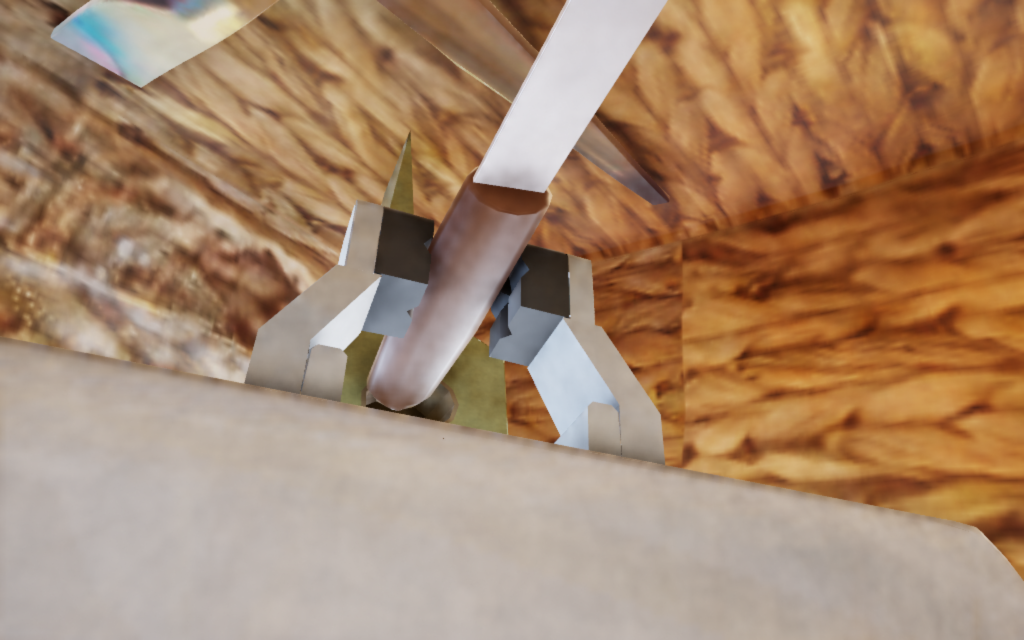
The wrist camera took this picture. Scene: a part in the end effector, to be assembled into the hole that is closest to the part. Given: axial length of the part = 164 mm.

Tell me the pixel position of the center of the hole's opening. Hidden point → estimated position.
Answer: [411, 401]
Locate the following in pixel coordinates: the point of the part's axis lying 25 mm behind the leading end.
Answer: [421, 348]
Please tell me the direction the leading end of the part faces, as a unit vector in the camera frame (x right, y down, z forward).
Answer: [-0.33, 0.46, 0.82]
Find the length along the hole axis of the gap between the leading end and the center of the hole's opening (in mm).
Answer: 4.7
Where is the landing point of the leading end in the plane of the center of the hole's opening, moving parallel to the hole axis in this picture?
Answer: [393, 397]
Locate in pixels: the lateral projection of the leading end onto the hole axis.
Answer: [415, 396]
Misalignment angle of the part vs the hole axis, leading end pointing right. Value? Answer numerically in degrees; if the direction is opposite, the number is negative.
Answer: +1
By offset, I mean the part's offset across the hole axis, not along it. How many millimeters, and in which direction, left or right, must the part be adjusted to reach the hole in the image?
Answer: 4.7 mm, right
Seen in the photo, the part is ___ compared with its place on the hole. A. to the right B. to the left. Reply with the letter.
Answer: B
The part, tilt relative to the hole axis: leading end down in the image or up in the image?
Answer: down
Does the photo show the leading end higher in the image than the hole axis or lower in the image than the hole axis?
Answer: higher
